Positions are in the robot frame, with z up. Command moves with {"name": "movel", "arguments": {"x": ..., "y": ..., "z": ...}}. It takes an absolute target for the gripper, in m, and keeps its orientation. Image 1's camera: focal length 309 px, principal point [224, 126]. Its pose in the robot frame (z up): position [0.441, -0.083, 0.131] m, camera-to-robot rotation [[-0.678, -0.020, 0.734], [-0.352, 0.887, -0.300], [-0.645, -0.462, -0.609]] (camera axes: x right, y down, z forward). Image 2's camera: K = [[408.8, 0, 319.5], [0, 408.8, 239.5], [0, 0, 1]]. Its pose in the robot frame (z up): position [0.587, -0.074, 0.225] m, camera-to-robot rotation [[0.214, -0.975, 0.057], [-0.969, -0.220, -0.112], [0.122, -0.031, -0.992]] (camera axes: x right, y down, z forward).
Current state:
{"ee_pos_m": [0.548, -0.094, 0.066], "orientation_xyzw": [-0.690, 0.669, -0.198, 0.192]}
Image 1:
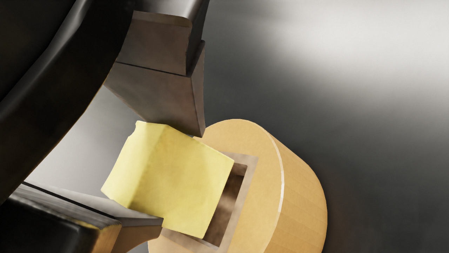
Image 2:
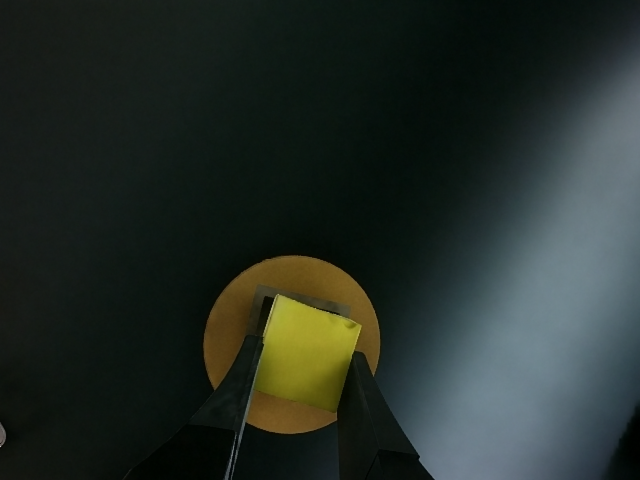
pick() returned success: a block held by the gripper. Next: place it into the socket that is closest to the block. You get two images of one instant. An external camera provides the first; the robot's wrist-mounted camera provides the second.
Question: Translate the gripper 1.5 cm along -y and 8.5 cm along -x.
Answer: {"name": "movel", "arguments": {"x": 0.463, "y": -0.109, "z": 0.066}}
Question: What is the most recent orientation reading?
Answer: [-0.690, 0.669, -0.198, 0.192]
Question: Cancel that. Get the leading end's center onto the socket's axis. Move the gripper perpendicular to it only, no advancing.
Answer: {"name": "movel", "arguments": {"x": 0.547, "y": -0.092, "z": 0.066}}
